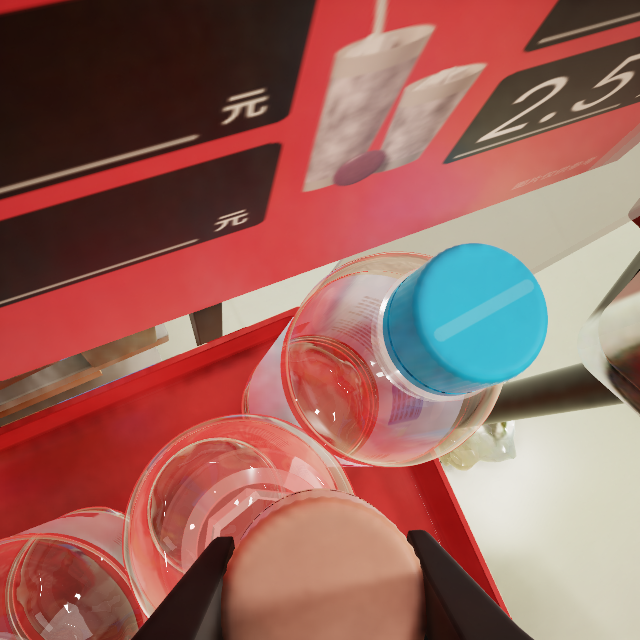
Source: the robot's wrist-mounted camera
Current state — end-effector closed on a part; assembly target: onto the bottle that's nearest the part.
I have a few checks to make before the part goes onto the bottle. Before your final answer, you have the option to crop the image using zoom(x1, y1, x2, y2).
zoom(130, 280, 490, 640)
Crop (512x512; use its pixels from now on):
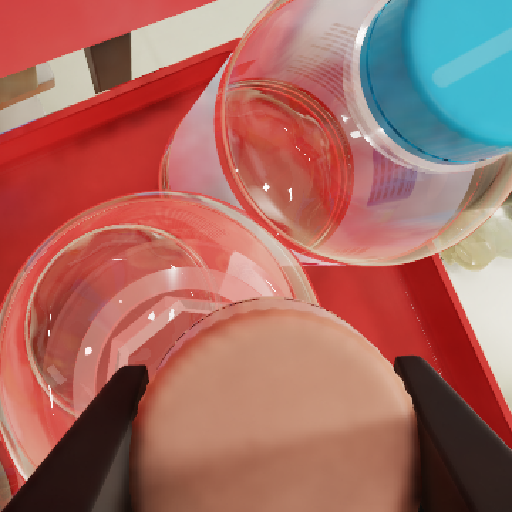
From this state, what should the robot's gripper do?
Tilt the part's rear end 10° right, pivoting on its leading end. Shift the part 6.9 mm left and 2.6 mm up in the image. Then guide it straight on.
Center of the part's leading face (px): (271, 427)
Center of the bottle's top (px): (205, 398)
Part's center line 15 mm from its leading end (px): (275, 454)
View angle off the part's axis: 10°
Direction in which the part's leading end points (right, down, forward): [-0.03, 0.20, 0.98]
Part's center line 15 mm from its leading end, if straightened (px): (301, 450)
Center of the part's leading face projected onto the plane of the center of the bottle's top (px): (260, 419)
